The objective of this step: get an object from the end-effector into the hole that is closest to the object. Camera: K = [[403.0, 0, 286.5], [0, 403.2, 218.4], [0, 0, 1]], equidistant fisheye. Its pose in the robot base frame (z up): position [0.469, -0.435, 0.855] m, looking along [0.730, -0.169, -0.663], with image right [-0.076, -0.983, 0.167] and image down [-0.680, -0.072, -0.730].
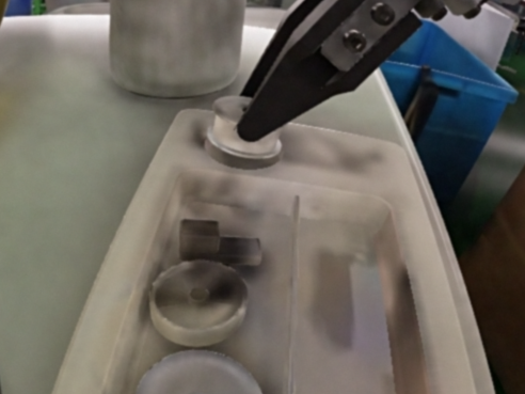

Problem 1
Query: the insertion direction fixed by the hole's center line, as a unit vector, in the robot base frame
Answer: [0.00, 0.00, -1.00]
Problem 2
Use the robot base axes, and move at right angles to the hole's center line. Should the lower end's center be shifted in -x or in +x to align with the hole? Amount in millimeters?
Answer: +x, 1.6 mm
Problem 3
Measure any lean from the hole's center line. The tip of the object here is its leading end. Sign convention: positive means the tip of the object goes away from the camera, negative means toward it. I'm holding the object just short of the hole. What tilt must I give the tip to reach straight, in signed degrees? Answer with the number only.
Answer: 6
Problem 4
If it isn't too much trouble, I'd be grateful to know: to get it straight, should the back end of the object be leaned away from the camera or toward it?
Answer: Toward
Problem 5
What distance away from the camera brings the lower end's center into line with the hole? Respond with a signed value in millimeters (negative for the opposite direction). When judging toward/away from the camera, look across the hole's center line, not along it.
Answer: 1.6
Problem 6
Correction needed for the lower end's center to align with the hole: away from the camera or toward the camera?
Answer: away
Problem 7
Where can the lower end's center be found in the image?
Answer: (244, 139)
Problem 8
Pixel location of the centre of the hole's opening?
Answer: (244, 146)
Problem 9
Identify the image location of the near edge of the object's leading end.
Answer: (242, 157)
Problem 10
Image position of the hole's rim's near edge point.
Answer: (241, 169)
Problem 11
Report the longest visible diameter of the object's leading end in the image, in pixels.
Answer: 75 px
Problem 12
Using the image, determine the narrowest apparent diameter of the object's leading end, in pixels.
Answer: 33 px
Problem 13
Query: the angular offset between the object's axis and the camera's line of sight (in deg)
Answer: 65°
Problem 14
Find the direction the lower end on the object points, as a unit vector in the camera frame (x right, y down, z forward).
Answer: [-0.27, 0.78, 0.57]
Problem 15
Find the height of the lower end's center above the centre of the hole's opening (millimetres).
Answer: 3.6 mm
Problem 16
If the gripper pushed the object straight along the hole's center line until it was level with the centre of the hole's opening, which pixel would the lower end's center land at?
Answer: (243, 148)
